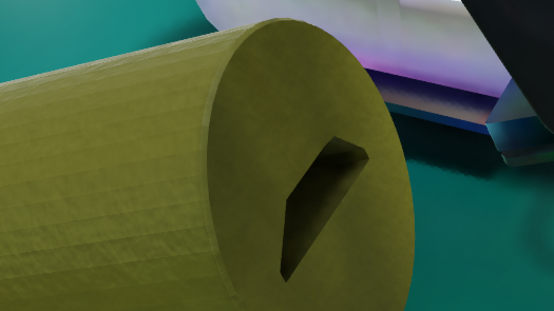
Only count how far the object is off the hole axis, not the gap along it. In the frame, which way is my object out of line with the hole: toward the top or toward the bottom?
top

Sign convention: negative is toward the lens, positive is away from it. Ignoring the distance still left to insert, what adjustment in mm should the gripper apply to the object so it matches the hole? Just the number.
-5.9

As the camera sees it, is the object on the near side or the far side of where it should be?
the far side
